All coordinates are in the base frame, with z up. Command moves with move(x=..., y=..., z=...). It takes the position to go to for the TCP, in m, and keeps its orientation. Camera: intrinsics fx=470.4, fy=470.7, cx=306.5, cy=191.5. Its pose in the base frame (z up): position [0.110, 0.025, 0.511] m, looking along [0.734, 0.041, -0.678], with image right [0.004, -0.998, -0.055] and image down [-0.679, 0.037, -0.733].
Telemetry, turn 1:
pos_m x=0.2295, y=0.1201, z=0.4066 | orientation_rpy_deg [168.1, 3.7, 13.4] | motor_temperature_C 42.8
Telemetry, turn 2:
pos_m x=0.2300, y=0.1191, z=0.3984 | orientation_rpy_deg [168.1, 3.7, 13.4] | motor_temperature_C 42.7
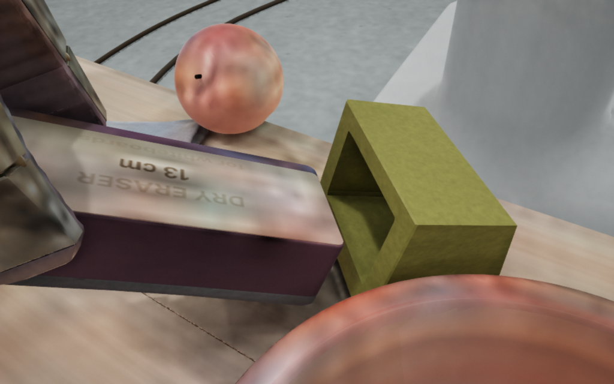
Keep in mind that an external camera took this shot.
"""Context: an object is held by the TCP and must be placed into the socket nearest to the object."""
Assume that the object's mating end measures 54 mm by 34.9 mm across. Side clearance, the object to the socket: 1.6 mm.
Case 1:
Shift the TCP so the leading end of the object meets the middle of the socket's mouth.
move(x=0.2351, y=0.1013, z=0.4097)
